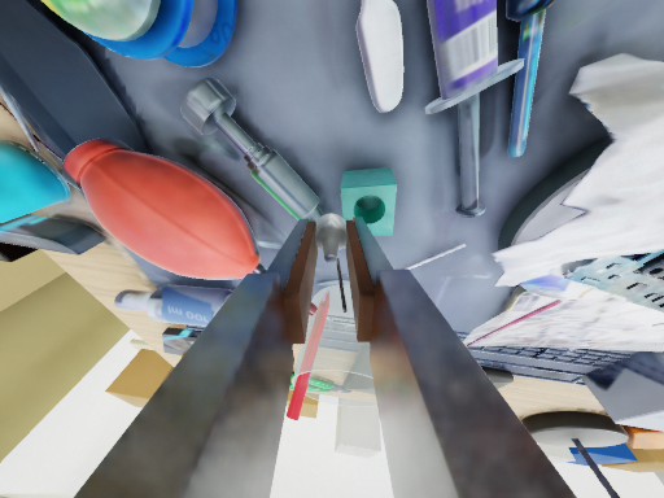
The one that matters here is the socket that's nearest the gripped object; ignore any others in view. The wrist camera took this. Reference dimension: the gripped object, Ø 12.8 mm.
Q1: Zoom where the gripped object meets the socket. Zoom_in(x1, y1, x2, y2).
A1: zoom_in(270, 150, 440, 320)
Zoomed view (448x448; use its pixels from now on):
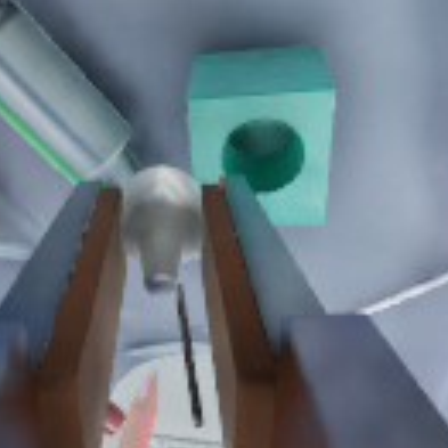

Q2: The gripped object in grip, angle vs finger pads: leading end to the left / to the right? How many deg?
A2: 1° right

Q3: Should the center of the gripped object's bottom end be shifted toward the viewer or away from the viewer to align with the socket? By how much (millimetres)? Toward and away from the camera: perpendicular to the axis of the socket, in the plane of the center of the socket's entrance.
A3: 2.7 mm away

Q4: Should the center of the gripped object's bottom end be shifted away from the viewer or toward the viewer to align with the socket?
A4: away

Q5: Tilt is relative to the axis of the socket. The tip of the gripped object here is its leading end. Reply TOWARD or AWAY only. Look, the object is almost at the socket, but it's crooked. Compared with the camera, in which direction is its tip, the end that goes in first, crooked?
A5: TOWARD

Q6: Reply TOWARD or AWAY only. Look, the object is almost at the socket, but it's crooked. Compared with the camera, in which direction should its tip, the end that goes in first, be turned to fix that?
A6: AWAY

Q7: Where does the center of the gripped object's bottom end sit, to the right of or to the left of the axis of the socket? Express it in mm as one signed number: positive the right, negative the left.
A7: -16.9

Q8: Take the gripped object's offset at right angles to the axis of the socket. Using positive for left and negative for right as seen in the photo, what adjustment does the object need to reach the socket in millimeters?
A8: -16.9 mm
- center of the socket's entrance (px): [262, 157]
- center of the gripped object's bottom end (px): [162, 201]
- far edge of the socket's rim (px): [257, 193]
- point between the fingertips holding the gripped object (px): [162, 227]
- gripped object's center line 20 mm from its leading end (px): [159, 285]
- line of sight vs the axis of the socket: 27°
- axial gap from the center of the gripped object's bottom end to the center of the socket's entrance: 22.5 mm
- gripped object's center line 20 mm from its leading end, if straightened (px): [144, 282]
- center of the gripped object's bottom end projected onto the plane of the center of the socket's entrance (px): [176, 140]
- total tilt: 6°
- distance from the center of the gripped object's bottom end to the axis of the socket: 17.1 mm
